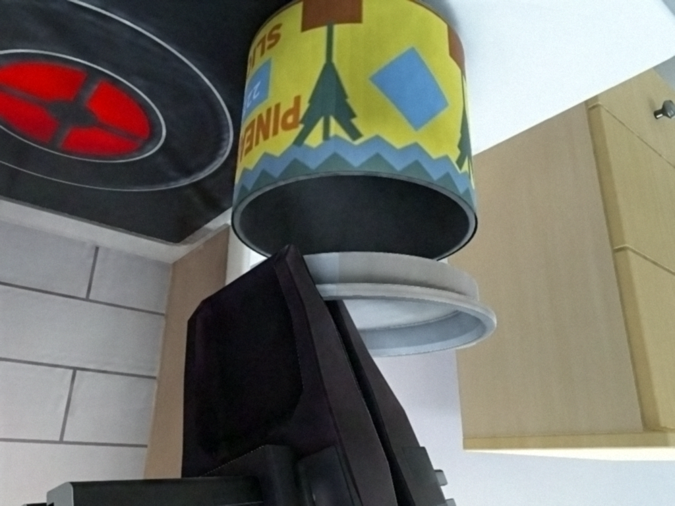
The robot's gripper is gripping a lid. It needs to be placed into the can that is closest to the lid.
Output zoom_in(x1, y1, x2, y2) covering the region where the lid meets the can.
zoom_in(180, 10, 580, 410)
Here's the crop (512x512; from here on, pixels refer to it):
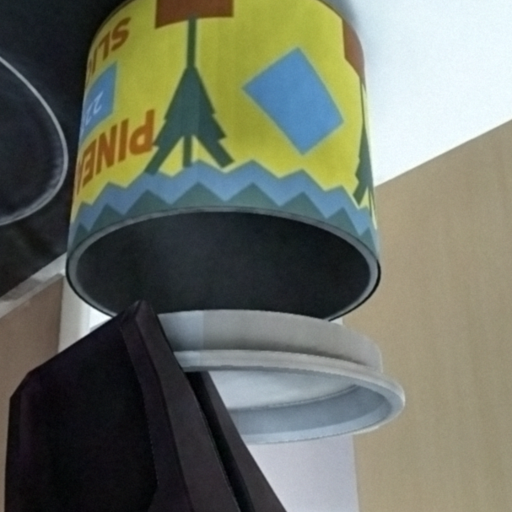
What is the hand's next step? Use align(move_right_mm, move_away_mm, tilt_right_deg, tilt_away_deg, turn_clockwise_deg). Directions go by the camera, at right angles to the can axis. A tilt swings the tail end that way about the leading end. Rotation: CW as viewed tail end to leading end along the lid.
align(-0.7, 2.8, -1, -1, 0)
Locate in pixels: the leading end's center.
x=224, y=363
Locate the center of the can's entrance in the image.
x=221, y=285
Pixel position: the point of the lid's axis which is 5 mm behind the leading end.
x=224, y=389
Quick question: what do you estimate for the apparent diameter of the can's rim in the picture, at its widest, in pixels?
294 px
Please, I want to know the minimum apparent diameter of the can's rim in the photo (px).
122 px
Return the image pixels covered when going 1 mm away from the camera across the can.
2.0
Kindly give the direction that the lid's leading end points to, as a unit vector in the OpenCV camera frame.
[0.01, -0.93, 0.36]
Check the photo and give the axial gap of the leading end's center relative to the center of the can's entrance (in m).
0.0176 m
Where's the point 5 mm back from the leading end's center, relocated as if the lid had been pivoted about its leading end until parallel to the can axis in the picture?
x=224, y=389
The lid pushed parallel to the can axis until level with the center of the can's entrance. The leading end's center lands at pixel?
x=225, y=279
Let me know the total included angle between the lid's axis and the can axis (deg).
1.4 deg
